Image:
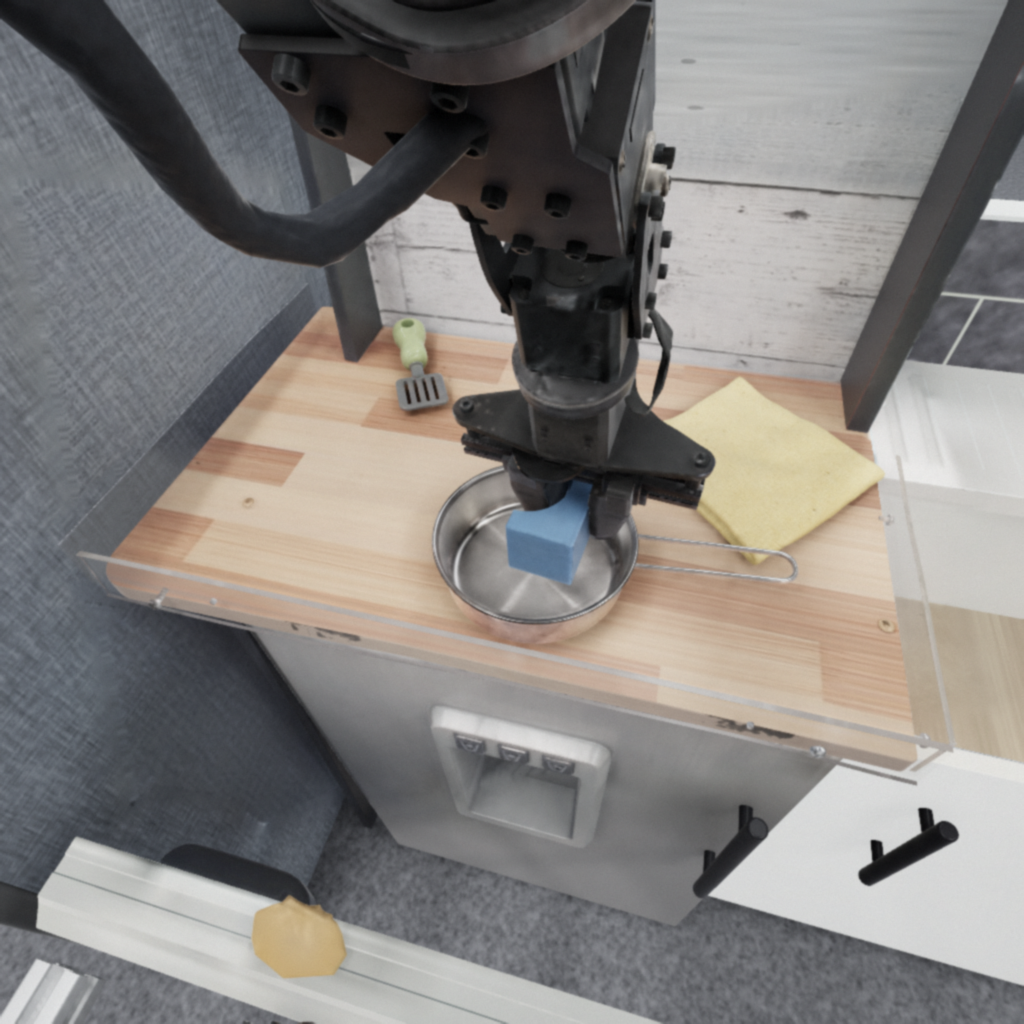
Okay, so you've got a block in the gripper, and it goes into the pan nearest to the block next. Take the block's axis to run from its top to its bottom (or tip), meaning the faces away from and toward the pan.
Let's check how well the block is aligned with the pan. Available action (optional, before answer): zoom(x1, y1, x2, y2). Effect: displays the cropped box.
zoom(330, 350, 730, 750)
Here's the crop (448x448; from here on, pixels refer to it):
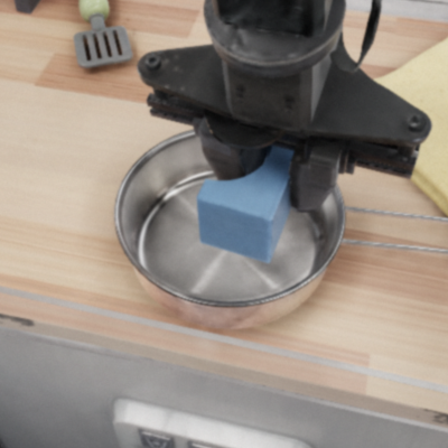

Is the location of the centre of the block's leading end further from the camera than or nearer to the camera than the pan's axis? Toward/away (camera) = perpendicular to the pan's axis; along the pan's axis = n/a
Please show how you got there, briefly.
Bottom at [258, 196], pan at [229, 205]
Gap along the axis ≈ 4.1 mm
Pushed straight in, it lands at [258, 202]
Its miss has a component of 3.4 px further from the camera
Scale that way ≈ 1.81 px/mm
Offset = 3.4 / 1.81 = 1.9 mm
So: Further

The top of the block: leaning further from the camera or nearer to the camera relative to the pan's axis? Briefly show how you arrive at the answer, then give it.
If it were straight, the block would be seen about 40° from end-on
It's seen about 38° from end-on
Its top leans 40 - 38 = 2° nearer to the camera, so its bottom points further from the camera
So: Nearer

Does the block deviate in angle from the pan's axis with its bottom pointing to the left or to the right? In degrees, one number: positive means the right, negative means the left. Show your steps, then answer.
Bottom at [258, 196]
30 mm back along its center line: [260, 149]
If it were straight, that would be at [260, 147]
The difference has a component of 0.2 px to the left
At about 2.56 px/mm, that's 0.2 / 2.56 = 0.1 mm
Its top leans asin(0.1 / 30) = 0° that way
So: 0

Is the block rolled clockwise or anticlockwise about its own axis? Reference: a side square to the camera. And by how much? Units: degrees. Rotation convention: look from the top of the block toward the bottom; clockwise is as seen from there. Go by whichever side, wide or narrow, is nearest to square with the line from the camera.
Clockwise, 17 degrees

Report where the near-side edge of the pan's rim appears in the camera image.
[226, 301]

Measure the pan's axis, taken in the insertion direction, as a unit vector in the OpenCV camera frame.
[0.03, 0.66, 0.75]

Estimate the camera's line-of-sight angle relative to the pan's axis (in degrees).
39 degrees

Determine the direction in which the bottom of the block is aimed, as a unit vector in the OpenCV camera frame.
[0.04, 0.63, 0.78]
